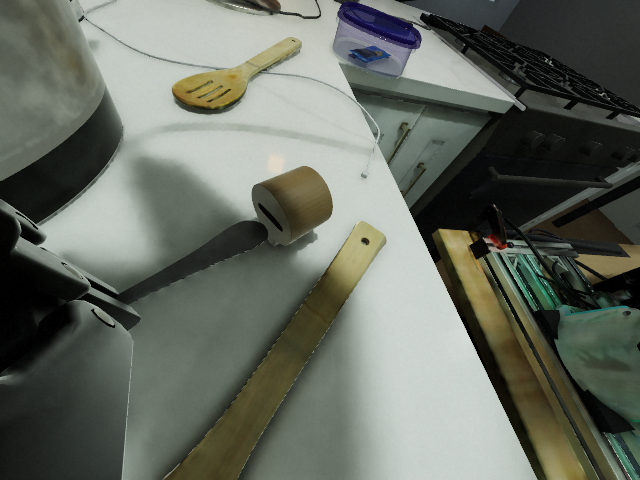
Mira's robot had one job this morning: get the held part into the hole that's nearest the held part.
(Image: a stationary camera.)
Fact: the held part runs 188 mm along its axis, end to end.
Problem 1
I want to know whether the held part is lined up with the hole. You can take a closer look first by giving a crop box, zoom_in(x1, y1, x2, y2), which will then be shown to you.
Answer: zoom_in(110, 120, 310, 320)
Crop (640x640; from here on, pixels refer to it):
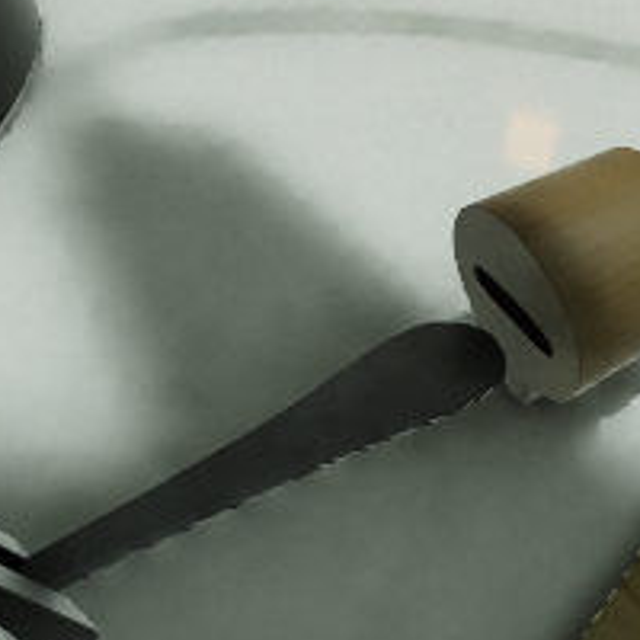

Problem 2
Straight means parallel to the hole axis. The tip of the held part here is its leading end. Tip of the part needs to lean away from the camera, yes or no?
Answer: No

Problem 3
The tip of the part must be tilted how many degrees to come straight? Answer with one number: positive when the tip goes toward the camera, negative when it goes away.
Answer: +19°

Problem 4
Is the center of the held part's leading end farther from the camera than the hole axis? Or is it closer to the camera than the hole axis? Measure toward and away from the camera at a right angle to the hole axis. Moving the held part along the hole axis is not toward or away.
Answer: Farther

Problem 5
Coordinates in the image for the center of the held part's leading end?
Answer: (489, 336)

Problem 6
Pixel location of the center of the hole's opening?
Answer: (512, 309)

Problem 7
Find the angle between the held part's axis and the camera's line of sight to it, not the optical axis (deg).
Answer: 52 degrees

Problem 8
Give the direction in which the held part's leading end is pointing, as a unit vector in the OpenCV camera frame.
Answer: [0.50, -0.44, 0.75]

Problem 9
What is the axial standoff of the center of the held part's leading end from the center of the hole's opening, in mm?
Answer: 5.1 mm

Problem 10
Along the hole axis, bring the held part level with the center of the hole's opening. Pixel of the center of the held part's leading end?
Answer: (509, 326)
